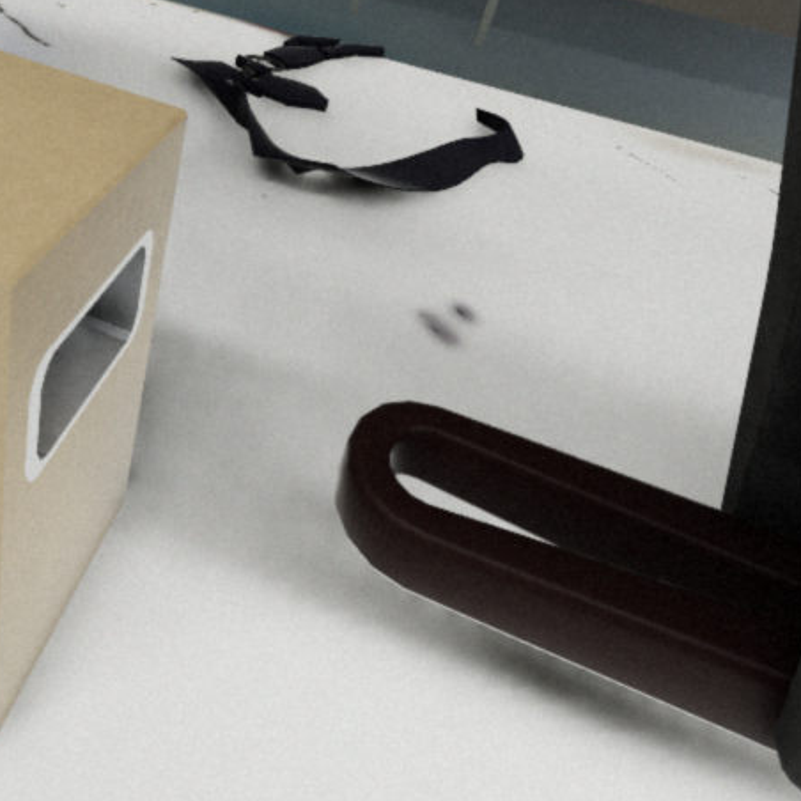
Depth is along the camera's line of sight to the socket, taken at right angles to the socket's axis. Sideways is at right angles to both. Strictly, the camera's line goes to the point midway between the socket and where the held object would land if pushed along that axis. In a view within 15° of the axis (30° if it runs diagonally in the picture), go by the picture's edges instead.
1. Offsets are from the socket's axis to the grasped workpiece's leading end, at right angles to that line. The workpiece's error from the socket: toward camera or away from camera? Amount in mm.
Away from camera, 1.7 mm.
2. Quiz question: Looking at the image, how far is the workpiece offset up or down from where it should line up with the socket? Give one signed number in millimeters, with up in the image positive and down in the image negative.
-1.0 mm
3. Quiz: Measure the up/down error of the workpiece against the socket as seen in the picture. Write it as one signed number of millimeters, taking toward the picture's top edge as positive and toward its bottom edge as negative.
-1.0 mm
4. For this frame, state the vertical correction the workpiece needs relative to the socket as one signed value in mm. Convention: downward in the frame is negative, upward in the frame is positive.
+1.0 mm
